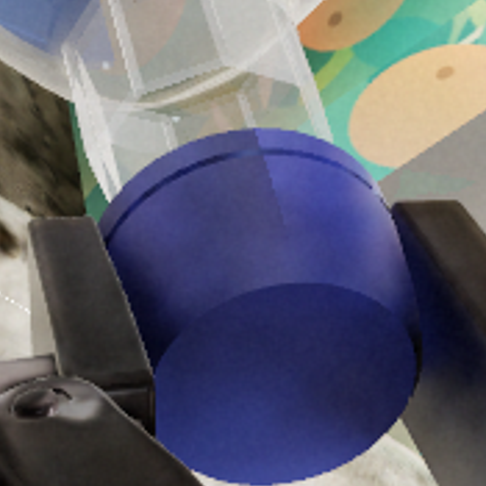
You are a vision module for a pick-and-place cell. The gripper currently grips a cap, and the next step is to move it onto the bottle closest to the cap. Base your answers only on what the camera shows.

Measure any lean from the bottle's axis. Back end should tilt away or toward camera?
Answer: away

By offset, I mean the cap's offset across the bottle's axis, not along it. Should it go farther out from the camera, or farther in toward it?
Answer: Farther in toward the camera, 8.6 mm.

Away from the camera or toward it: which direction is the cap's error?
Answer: Away from the camera.

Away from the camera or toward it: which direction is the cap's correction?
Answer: Toward the camera.
